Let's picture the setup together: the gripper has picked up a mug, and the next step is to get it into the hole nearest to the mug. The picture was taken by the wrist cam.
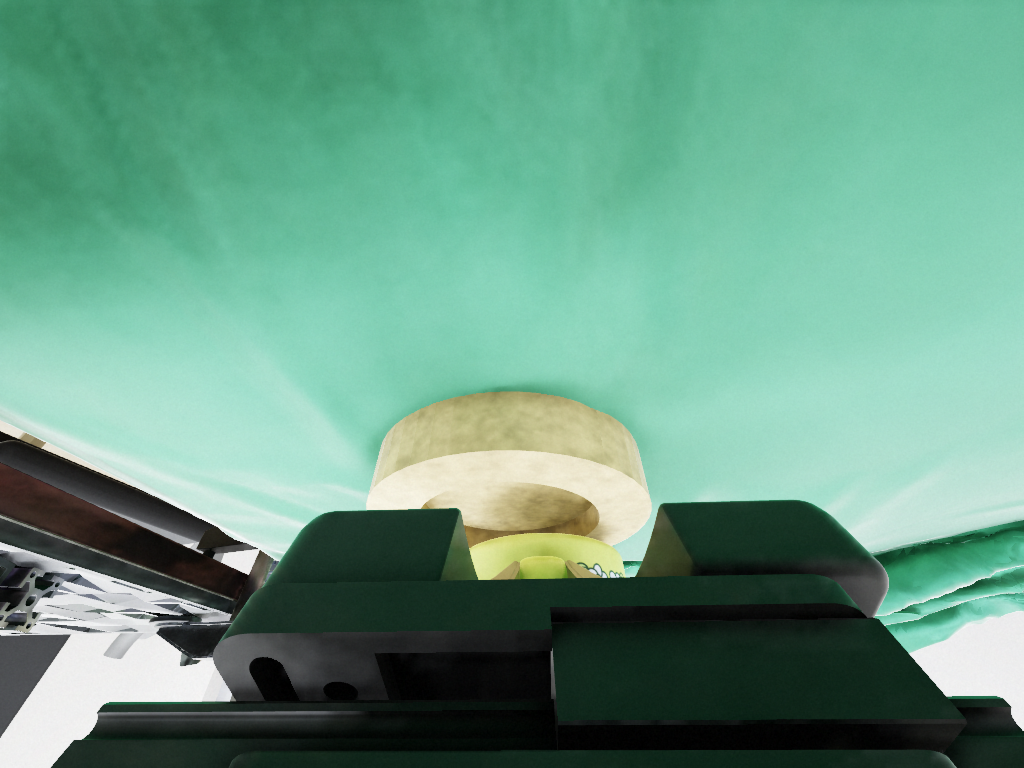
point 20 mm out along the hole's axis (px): (508, 565)

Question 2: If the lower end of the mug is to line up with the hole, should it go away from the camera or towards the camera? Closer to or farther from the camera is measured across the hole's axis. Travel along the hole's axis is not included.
towards

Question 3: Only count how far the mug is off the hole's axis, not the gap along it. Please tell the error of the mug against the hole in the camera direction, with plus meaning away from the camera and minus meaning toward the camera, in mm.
+20.6 mm

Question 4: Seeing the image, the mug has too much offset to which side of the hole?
The right
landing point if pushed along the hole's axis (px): (538, 536)
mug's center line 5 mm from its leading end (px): (539, 570)
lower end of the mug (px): (539, 560)
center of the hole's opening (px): (509, 522)
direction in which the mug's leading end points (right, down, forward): [0.00, -0.75, 0.66]
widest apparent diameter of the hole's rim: 181 px
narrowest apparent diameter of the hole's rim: 69 px
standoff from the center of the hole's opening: 12.1 mm
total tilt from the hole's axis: 1°
